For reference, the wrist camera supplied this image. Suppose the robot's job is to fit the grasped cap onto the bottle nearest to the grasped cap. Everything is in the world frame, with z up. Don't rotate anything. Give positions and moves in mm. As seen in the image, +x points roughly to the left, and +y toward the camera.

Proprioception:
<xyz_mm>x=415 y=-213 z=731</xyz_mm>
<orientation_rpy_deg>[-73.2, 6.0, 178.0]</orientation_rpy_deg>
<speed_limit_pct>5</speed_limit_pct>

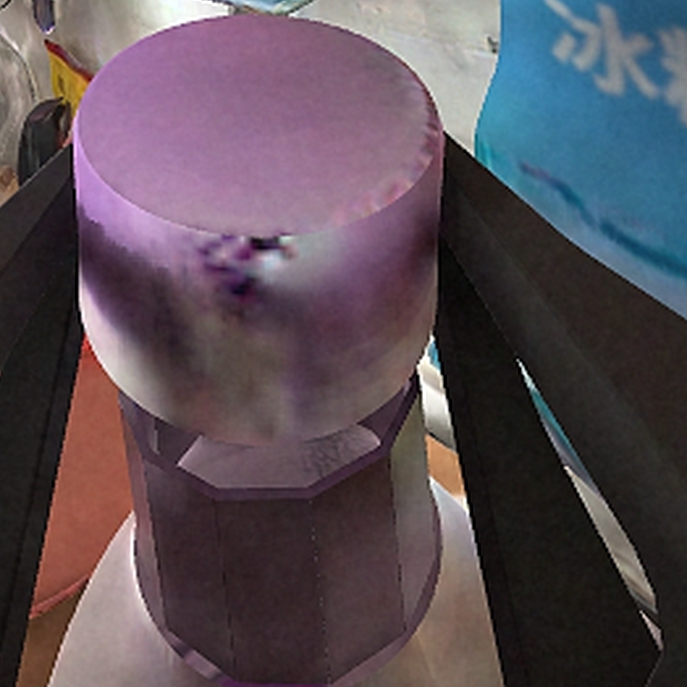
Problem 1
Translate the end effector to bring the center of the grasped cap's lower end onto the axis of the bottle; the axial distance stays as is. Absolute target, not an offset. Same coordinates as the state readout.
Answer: x=415 y=-213 z=731
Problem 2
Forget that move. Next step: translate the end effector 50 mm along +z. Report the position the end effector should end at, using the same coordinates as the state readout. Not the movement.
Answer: x=415 y=-213 z=781
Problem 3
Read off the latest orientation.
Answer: [-73.2, 6.0, 178.0]
